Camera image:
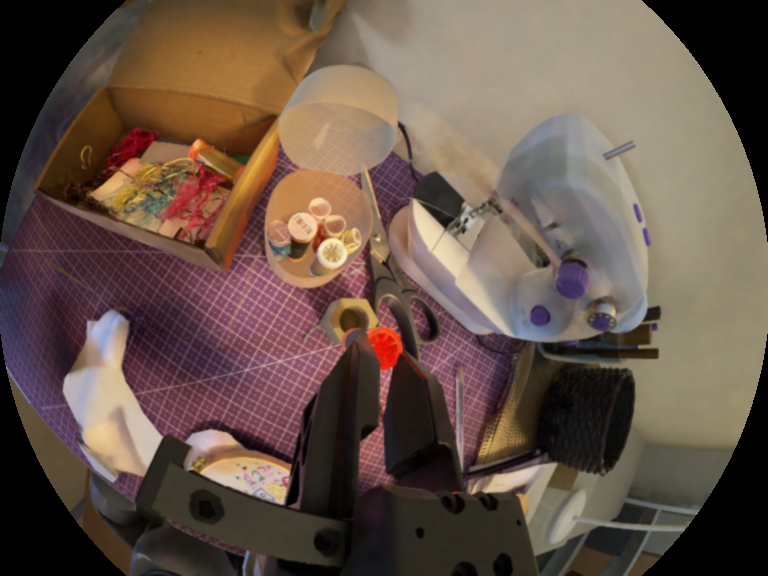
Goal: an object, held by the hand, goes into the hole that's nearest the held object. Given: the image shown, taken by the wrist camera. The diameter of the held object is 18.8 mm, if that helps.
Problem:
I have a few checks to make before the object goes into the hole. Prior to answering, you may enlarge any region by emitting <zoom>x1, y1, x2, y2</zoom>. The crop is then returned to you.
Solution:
<zoom>300, 280, 420, 400</zoom>
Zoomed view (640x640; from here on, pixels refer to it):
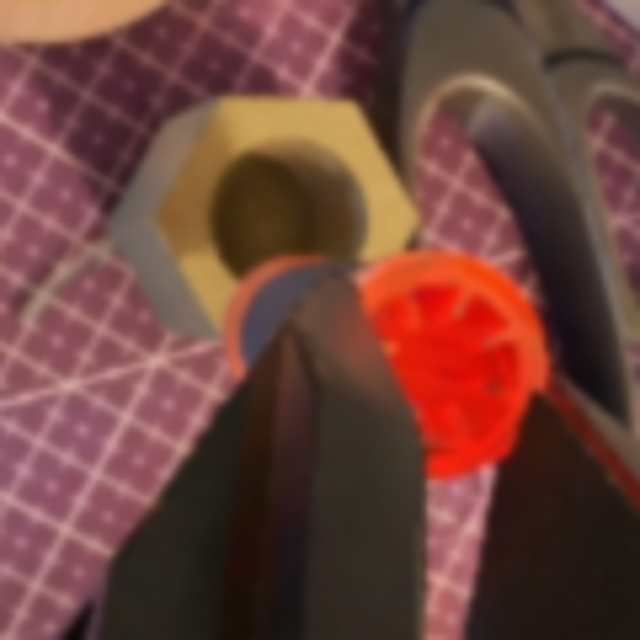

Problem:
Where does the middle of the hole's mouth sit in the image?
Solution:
(290,219)

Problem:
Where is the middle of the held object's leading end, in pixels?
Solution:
(299,335)

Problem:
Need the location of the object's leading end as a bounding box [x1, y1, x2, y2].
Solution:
[221, 255, 377, 414]

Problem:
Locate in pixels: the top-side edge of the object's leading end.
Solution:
(299,255)

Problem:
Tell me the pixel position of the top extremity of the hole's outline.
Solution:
(290,136)

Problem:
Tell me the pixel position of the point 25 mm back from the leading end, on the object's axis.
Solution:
(350,346)

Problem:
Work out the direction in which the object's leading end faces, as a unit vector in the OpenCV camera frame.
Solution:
[-0.30, 0.15, 0.94]

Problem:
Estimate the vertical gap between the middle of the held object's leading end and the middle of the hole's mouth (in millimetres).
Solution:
22

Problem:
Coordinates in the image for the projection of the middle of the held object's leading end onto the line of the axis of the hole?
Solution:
(344,212)

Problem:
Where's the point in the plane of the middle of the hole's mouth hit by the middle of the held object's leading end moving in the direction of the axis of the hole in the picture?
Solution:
(250,328)

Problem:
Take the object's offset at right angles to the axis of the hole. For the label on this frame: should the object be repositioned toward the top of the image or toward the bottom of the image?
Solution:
Top

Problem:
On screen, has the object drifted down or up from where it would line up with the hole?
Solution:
Down

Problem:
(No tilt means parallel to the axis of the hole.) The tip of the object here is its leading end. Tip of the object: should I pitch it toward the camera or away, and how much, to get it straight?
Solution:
Toward, 6°

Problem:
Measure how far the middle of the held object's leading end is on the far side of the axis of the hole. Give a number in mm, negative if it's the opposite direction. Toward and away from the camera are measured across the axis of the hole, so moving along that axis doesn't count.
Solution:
-6

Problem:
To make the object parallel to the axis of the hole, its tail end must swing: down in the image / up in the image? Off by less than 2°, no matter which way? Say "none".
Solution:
none
